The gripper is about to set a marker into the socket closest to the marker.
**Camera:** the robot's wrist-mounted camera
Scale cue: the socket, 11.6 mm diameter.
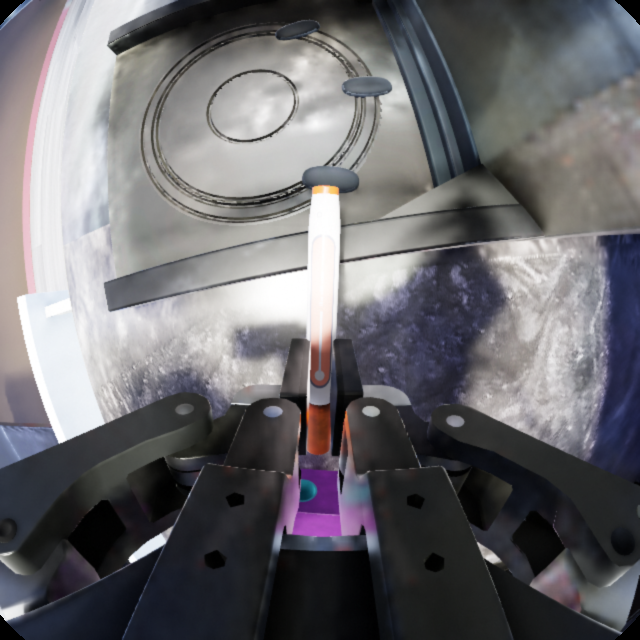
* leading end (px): [317, 447]
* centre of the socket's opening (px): [302, 490]
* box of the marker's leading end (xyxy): [305, 439, 330, 455]
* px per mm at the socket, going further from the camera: 1.7
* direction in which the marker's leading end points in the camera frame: [-0.03, 0.96, 0.28]
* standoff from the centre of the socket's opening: 25 mm
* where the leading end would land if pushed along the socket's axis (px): [317, 484]
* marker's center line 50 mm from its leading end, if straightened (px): [318, 335]
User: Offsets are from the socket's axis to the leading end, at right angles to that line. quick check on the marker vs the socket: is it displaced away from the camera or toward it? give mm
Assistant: away from the camera, 4 mm
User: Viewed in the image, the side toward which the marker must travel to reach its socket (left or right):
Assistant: Left
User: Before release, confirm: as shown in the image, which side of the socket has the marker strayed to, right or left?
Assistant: Right
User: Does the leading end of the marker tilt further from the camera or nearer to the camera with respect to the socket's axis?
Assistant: nearer
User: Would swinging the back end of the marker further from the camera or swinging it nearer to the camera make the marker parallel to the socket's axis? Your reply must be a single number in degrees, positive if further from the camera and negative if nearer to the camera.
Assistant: -4
